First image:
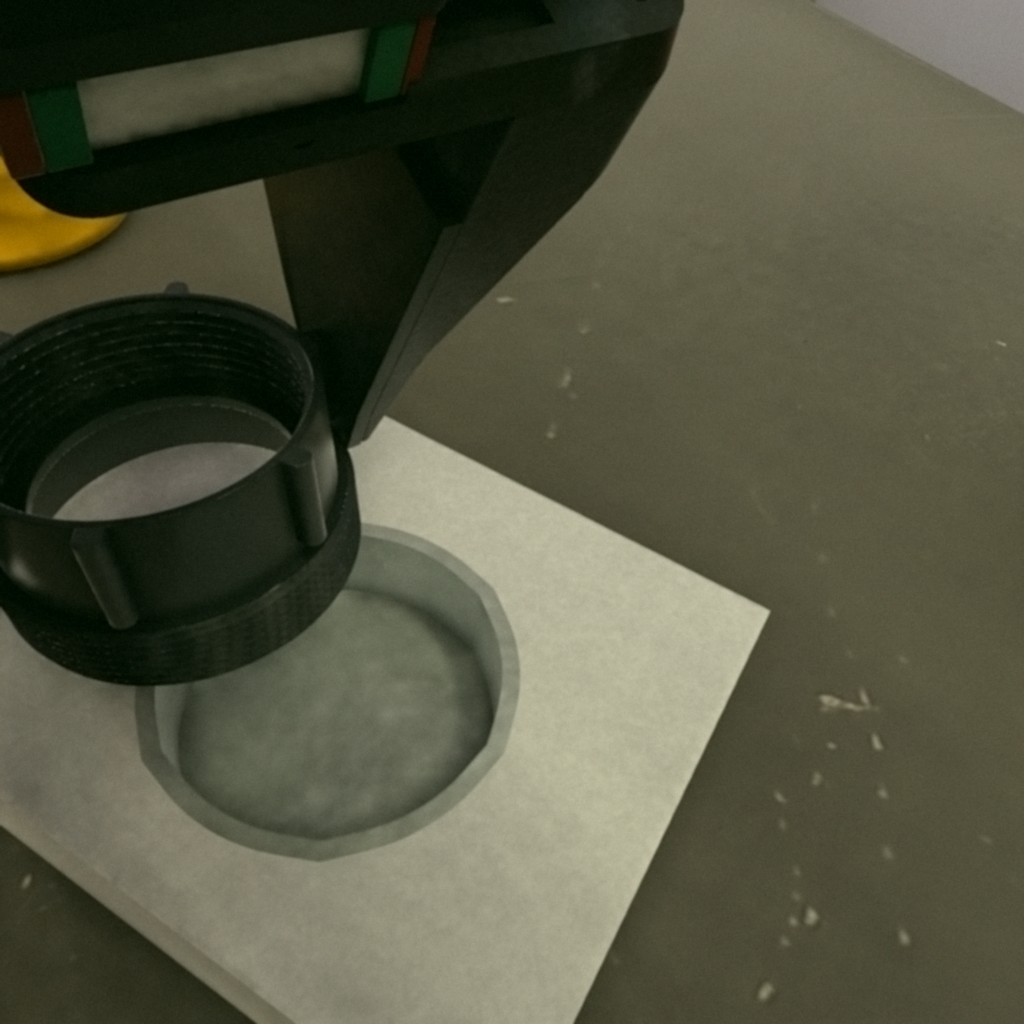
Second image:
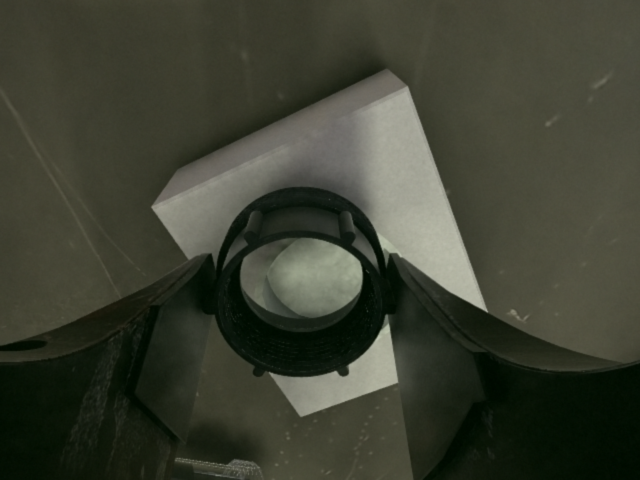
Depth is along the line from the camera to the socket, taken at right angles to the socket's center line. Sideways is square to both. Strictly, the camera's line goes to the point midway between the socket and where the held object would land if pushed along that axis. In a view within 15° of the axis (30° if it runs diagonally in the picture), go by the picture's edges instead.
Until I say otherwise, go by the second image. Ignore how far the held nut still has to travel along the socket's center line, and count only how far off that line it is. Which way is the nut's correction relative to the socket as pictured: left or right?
Right
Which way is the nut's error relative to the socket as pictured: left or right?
Left
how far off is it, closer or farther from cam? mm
closer, 25.5 mm
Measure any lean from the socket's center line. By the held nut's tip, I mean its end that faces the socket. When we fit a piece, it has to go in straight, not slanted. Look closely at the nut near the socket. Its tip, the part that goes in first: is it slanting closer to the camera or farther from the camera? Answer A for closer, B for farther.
B
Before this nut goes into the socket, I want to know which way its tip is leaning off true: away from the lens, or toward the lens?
Away from the lens
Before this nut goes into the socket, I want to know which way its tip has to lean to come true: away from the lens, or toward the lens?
Toward the lens
